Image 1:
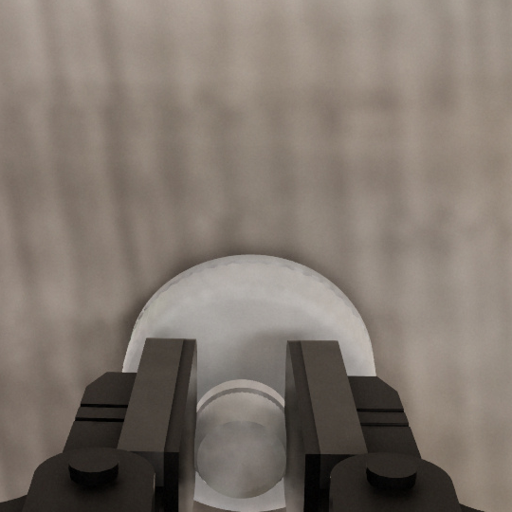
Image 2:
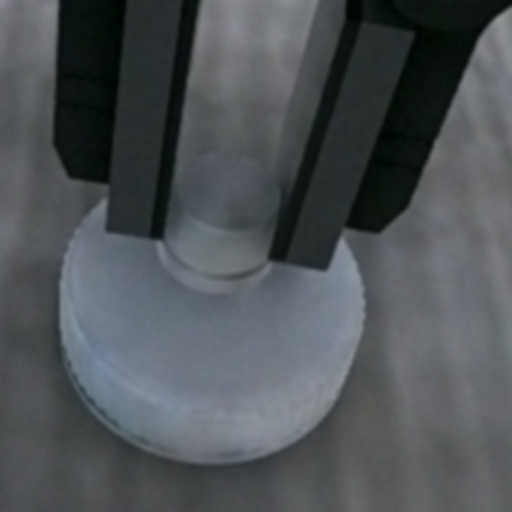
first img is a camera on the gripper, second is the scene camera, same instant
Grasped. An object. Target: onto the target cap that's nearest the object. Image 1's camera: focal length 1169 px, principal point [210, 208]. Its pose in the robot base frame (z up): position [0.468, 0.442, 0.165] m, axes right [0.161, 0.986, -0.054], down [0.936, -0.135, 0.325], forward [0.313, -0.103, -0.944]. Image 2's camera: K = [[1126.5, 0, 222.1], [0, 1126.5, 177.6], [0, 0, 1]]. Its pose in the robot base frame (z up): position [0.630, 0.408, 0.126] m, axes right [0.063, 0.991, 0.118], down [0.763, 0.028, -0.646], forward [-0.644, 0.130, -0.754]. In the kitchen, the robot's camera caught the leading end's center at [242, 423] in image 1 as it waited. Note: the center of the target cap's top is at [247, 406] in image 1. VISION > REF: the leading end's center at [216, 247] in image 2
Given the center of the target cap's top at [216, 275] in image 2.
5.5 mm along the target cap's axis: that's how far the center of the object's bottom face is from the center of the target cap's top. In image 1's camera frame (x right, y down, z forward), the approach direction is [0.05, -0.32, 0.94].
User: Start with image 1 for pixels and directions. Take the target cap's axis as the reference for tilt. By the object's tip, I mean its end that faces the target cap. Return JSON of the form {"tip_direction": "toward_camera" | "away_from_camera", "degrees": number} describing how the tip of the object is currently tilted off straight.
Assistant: {"tip_direction": "away_from_camera", "degrees": 2}
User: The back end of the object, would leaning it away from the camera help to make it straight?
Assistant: Yes
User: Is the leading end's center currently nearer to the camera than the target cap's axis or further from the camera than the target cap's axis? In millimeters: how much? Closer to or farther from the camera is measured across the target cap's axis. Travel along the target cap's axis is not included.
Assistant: 0.1 mm nearer
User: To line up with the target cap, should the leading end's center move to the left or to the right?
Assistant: Right
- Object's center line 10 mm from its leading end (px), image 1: [241, 459]
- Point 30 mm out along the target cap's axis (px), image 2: [248, 107]
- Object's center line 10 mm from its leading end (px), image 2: [227, 193]
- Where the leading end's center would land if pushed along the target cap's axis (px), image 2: [211, 274]
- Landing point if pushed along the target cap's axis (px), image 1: [243, 405]
